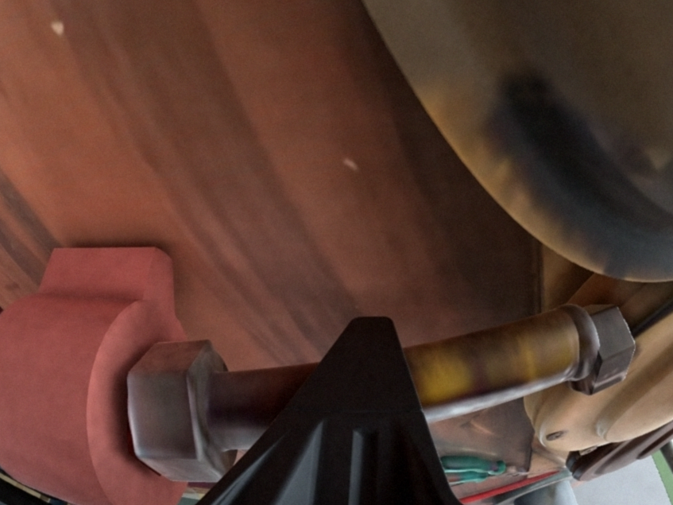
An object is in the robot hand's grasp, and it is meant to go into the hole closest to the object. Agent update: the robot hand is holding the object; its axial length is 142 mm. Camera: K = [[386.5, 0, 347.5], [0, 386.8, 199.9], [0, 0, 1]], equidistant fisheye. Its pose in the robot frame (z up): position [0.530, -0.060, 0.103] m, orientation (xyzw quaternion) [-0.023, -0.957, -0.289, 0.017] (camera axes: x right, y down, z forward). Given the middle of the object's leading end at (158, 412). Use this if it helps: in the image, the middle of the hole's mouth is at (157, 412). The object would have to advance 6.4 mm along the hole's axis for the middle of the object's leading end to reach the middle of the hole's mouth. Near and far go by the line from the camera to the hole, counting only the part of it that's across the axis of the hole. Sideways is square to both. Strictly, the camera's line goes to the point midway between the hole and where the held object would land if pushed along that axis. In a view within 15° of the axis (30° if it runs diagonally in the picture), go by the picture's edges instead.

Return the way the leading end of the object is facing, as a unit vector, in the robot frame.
[0.99, 0.05, 0.09]
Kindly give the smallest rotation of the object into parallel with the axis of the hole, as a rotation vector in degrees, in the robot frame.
[0, 5, -3]
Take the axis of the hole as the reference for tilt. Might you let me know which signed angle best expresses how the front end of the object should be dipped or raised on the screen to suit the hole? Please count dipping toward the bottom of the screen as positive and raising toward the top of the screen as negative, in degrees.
-6°
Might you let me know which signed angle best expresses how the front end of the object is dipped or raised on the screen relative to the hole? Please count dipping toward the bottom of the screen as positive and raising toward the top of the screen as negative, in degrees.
+6°
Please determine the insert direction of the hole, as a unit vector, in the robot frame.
[1.00, 0.00, 0.00]
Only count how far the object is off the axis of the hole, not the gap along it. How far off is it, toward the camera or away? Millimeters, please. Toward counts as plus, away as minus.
+11.5 mm
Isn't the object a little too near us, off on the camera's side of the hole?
Yes
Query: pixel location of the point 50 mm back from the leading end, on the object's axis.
(325, 401)
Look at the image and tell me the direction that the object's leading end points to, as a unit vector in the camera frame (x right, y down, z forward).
[-0.99, 0.15, -0.07]
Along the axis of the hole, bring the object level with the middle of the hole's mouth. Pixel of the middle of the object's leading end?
(140, 409)
